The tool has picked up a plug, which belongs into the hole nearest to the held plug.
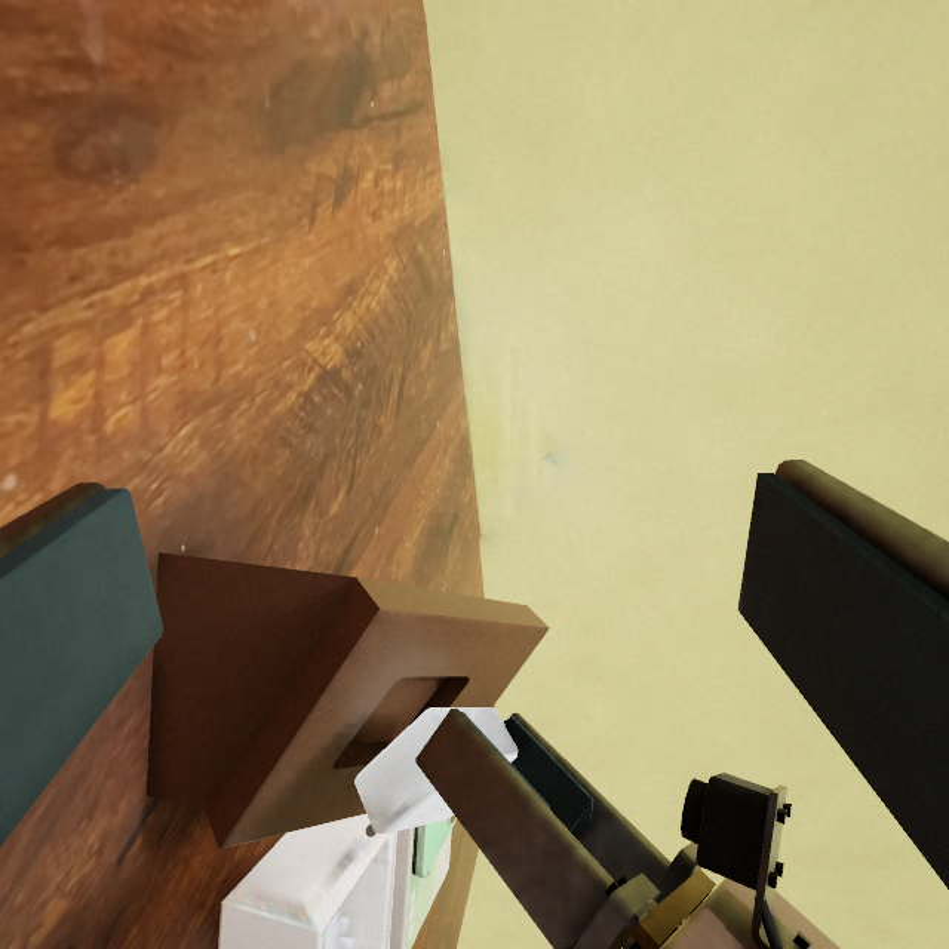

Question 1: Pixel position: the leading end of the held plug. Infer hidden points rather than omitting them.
(426, 740)
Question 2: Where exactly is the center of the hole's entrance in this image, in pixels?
(405, 720)
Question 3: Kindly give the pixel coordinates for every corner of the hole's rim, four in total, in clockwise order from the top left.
(393, 677), (472, 676), (414, 757), (329, 770)
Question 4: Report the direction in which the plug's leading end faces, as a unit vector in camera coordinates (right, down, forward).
[-0.50, -0.62, 0.60]
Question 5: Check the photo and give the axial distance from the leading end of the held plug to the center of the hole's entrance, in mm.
14 mm
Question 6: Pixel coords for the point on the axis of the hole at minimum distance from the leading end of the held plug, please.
(424, 748)
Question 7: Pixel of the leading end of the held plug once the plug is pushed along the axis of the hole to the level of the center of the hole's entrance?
(407, 712)
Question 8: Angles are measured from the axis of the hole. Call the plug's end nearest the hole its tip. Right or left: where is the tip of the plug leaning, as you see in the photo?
right
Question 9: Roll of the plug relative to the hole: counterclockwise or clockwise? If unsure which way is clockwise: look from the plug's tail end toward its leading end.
clockwise
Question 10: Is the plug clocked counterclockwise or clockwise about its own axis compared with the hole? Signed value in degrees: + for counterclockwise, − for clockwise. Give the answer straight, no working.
-2.7
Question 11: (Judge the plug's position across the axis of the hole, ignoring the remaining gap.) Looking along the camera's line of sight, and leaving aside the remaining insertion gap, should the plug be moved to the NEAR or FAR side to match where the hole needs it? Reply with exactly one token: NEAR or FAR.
FAR
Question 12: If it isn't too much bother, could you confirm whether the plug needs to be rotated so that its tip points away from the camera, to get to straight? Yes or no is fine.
Yes
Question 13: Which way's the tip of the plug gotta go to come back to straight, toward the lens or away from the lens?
Away
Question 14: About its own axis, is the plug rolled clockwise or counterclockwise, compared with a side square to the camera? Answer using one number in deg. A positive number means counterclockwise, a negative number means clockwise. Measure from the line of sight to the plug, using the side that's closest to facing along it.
+34.0
